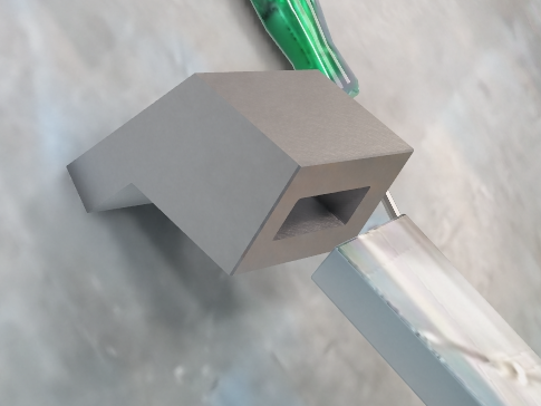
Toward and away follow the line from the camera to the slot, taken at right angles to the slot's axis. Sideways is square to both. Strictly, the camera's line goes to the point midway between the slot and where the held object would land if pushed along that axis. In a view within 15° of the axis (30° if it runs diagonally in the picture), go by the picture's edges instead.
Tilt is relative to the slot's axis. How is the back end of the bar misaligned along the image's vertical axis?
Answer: Tilted down
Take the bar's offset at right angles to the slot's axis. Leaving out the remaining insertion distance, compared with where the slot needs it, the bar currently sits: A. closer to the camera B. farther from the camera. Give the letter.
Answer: A
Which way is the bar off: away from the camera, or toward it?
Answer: toward
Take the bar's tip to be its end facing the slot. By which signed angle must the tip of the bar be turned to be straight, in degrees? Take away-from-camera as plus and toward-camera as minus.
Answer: +6°
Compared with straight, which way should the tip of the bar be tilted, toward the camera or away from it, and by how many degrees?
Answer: Away from the camera, 6°
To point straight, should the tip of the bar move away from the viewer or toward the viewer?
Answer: away
